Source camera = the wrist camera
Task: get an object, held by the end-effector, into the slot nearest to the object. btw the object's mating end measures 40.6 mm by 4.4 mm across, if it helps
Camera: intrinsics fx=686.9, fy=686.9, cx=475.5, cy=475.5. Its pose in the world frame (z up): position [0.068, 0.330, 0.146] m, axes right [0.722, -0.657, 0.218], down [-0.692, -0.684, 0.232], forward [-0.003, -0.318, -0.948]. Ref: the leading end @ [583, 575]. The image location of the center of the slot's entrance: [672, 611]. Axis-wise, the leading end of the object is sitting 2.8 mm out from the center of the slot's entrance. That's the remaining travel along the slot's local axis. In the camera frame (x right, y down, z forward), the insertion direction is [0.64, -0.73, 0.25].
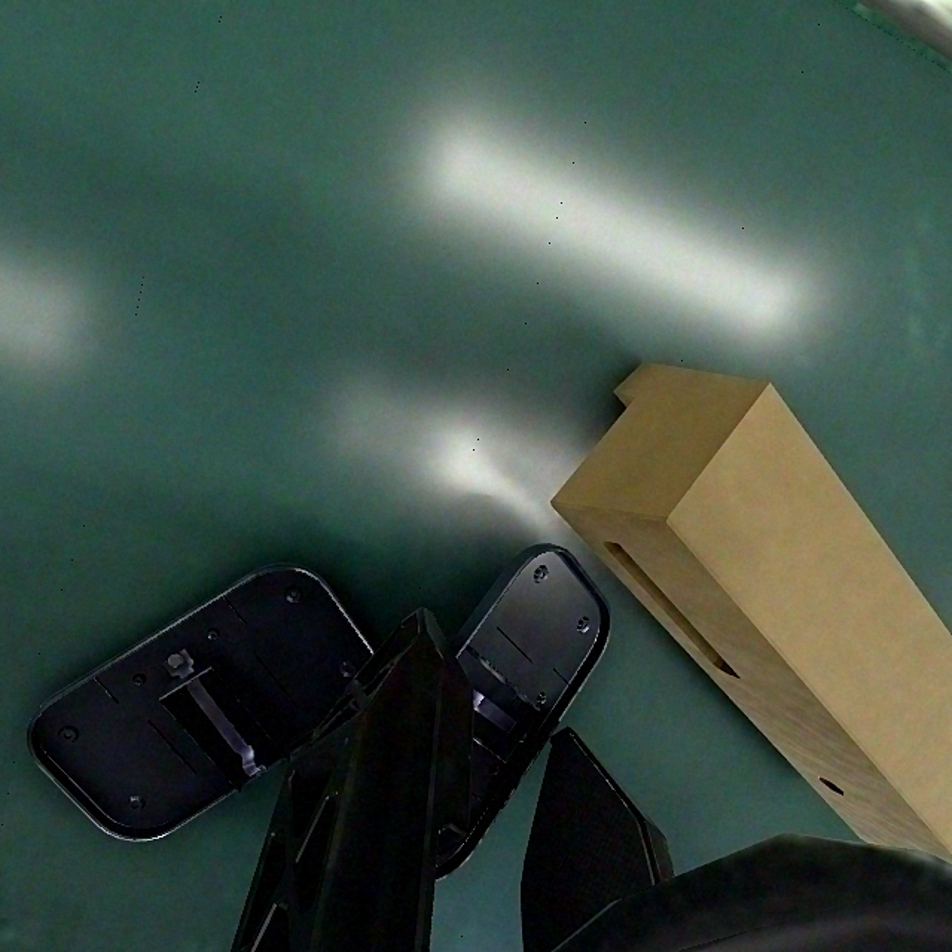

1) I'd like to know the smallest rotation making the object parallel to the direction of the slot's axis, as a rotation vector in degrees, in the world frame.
[-1, -2, -3]

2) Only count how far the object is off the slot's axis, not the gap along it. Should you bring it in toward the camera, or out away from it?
In toward the camera

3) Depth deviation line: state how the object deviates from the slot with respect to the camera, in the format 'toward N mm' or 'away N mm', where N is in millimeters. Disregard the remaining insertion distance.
away 8.7 mm

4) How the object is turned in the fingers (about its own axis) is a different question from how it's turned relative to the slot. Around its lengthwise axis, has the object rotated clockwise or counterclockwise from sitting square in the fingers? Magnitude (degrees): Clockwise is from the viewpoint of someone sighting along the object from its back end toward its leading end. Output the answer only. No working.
Clockwise, 21°

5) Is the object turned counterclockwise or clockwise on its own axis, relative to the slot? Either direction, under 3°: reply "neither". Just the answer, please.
Clockwise
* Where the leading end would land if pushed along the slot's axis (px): [591, 565]
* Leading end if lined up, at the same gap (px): [664, 622]
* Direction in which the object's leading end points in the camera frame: [0.59, -0.76, 0.27]

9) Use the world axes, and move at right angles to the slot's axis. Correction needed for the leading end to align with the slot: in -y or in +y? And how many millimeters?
-y, 10.2 mm

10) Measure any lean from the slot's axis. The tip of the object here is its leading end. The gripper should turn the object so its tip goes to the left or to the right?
So the tip goes to the right.

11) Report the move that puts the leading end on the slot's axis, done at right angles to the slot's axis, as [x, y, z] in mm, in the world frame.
[4.8, -10.2, 17.2]

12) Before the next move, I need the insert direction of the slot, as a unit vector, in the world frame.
[0.96, 0.00, -0.27]
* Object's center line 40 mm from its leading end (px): [475, 732]

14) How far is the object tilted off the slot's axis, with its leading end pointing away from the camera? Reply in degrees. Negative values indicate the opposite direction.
0
